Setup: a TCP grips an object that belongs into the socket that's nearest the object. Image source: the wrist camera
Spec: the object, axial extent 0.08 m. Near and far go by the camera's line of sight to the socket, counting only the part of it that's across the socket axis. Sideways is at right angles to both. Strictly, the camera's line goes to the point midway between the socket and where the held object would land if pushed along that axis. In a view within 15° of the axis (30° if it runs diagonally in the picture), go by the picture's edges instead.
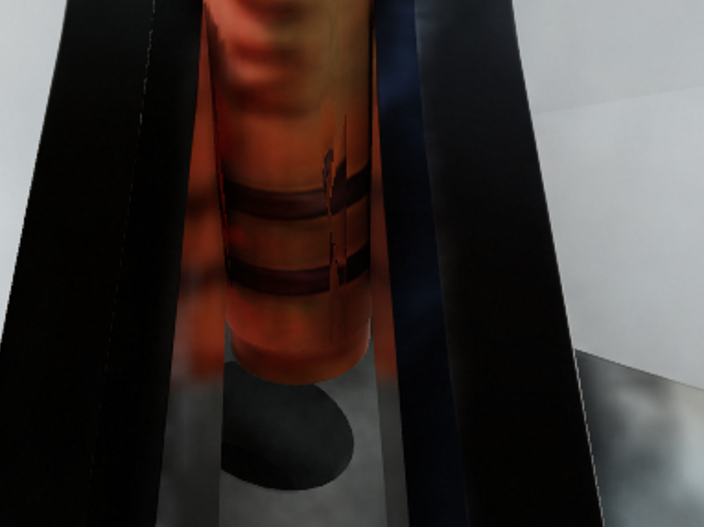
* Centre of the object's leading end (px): (299, 344)
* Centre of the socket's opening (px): (267, 423)
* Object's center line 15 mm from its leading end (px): (293, 185)
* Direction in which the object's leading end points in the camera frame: [0.04, 0.71, 0.70]
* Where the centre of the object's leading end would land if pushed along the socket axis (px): (270, 399)
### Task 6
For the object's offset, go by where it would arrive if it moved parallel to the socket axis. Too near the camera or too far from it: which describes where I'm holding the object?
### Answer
Too far from it.
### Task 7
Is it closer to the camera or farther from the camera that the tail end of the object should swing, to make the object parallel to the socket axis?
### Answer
Farther
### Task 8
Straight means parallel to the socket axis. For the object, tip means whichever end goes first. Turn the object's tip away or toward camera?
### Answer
toward
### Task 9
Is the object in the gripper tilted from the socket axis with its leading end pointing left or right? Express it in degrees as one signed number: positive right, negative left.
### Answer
+19
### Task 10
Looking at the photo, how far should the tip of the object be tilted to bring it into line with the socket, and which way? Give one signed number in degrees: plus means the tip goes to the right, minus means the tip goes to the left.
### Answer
-19°
